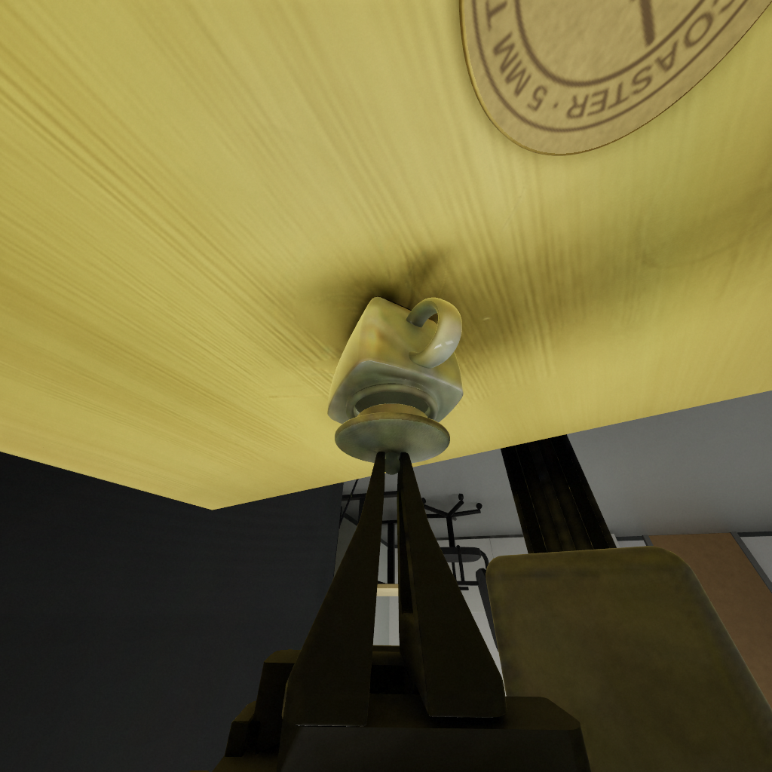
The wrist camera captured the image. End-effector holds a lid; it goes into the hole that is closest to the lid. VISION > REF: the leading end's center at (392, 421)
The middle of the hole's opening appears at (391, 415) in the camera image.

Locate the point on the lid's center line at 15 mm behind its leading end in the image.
(391, 449)
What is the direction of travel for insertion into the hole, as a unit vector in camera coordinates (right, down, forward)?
[0.01, -0.78, 0.63]
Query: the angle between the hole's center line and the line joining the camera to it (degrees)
57
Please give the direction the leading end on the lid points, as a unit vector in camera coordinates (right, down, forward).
[0.02, -0.82, 0.57]
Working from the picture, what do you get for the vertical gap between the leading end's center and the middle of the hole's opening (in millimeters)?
5
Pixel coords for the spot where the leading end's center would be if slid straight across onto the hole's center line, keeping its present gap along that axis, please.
(391, 423)
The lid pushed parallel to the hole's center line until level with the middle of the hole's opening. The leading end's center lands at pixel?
(392, 414)
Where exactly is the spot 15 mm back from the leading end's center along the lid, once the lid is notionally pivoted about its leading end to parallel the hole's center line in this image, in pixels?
(392, 448)
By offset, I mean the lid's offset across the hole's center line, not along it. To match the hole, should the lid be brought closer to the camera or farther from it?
Farther
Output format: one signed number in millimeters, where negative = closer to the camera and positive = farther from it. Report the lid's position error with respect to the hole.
-2
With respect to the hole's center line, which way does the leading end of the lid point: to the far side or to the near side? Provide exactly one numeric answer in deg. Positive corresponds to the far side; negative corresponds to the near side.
-4
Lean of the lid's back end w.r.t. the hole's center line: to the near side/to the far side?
Far side
